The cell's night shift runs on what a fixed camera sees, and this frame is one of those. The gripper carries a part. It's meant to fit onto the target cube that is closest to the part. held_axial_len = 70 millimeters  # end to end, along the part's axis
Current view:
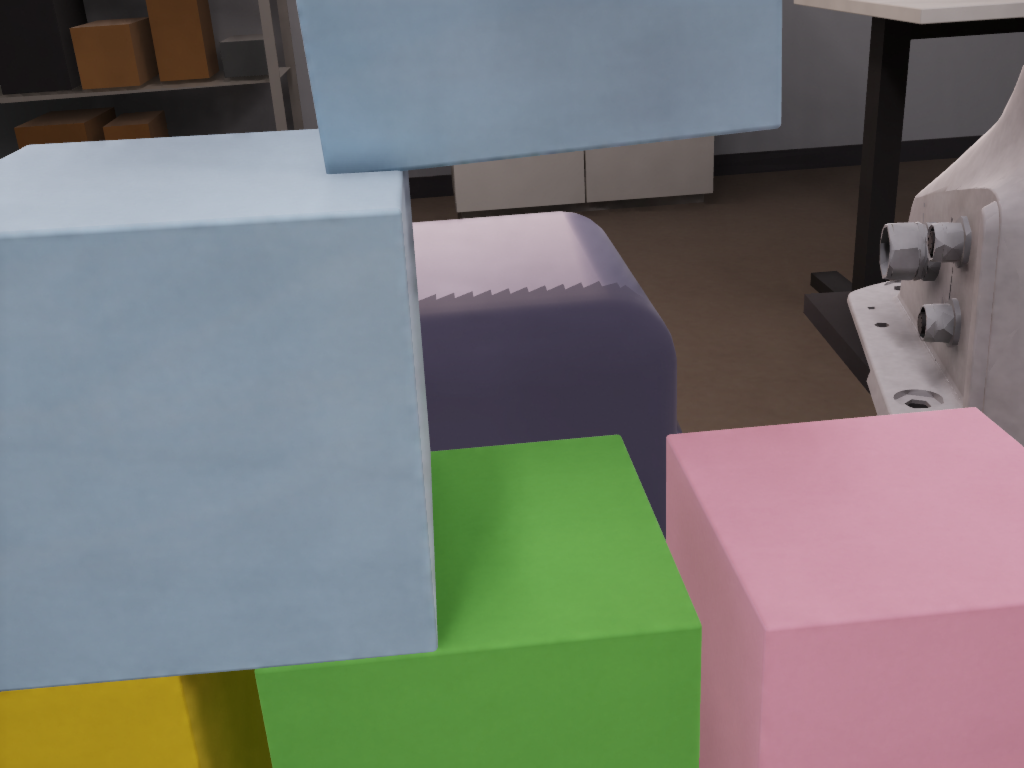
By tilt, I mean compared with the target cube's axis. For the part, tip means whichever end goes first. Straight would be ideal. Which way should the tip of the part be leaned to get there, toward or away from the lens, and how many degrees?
Toward the lens, 1.5°

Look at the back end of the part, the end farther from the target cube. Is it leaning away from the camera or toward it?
Toward it

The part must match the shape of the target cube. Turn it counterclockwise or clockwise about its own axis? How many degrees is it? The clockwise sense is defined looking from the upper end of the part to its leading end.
counterclockwise, 1.7°

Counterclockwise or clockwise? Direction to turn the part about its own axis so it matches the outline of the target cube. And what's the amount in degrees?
counterclockwise, 1.7°

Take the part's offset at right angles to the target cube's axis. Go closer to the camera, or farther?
Closer.

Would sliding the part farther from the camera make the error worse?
Yes

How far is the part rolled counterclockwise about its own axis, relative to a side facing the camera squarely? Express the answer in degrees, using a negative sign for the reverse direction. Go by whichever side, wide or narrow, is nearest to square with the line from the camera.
3.8

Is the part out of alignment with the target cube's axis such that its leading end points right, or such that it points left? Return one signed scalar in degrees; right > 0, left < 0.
2.4
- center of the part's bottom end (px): (536, 114)
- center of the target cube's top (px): (547, 523)
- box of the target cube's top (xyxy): [432, 431, 706, 652]
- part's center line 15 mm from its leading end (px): (528, 28)
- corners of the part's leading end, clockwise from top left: (359, 104), (685, 67), (782, 129), (326, 181)
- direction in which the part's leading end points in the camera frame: [0.10, 0.90, 0.42]
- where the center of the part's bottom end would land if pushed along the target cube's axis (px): (552, 462)
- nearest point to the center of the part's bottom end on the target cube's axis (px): (528, 138)
